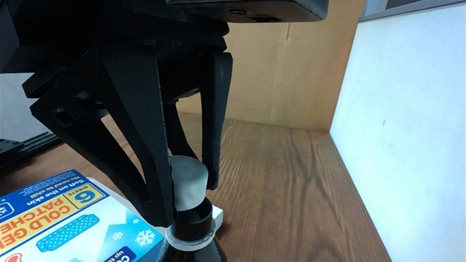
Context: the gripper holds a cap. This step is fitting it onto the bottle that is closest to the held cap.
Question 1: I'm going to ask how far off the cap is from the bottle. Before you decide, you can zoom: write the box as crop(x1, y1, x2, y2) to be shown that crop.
crop(110, 140, 230, 260)
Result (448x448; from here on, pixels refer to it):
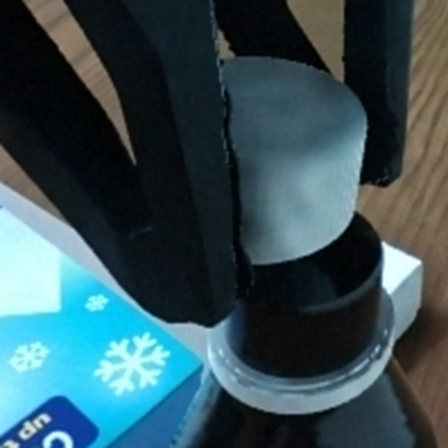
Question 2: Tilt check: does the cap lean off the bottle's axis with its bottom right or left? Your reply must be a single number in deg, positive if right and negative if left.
-6
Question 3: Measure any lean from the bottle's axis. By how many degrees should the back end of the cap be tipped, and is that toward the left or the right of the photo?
6°, toward the left.
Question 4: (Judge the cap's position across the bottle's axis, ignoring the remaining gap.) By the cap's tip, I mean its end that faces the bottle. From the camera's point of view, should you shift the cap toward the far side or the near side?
The far side
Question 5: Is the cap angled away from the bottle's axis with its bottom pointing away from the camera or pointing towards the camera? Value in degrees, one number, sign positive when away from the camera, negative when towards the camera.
-1
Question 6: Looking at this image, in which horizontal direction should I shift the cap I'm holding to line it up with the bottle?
To the right.
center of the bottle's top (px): (303, 248)
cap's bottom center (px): (252, 194)
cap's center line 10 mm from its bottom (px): (259, 136)
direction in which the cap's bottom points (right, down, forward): [-0.19, 0.92, 0.35]
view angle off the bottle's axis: 49 degrees
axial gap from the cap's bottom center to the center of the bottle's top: 11.9 mm
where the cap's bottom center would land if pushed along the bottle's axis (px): (252, 257)
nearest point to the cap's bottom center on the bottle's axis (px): (304, 185)
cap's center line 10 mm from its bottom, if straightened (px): (251, 137)
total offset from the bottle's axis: 7.8 mm
